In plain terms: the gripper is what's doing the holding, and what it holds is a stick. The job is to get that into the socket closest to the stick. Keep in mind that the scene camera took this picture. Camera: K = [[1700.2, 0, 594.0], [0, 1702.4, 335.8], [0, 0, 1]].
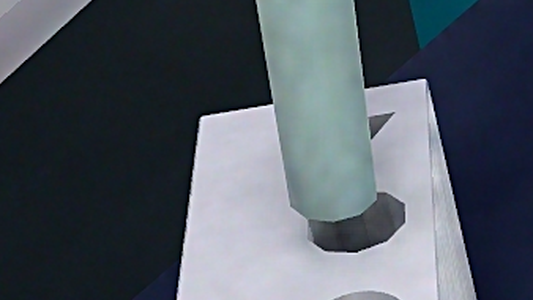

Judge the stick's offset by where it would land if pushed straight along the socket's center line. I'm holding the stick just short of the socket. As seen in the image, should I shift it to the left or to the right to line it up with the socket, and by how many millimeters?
To the right, 2 mm

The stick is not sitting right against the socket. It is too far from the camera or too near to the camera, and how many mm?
Too near to the camera, by 2 mm.

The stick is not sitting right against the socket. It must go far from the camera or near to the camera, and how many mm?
Far from the camera, by 2 mm.

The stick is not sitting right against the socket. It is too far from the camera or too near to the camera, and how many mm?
Too near to the camera, by 2 mm.

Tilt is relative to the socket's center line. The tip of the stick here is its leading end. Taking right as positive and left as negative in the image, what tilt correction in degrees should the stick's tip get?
6°

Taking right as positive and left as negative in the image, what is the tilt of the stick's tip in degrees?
-6°

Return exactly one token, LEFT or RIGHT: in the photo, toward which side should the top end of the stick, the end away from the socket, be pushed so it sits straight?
LEFT
